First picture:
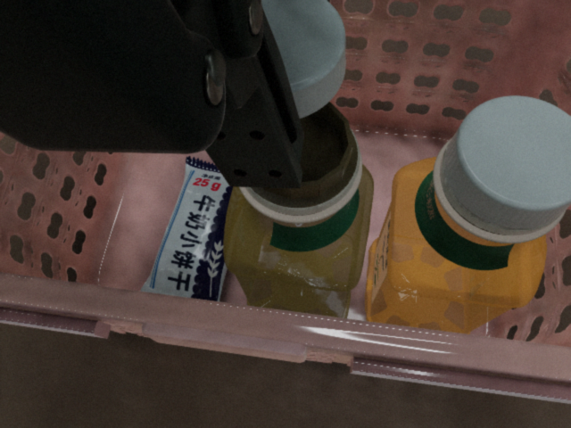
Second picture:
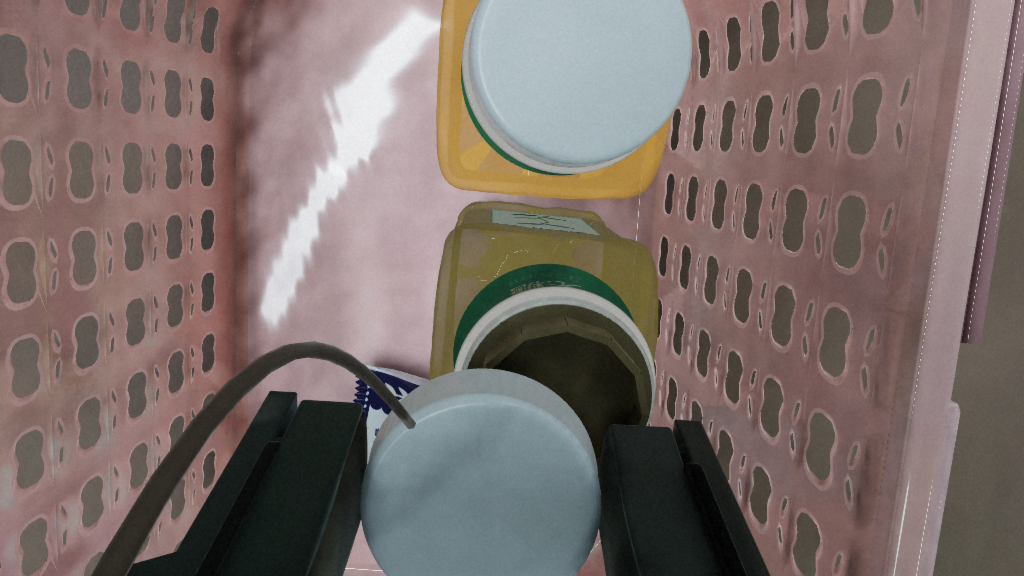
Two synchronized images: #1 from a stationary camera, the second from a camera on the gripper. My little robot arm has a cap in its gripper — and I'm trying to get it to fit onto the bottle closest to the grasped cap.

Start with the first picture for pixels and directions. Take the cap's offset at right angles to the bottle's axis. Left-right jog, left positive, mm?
-4.6 mm
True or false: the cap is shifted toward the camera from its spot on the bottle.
False
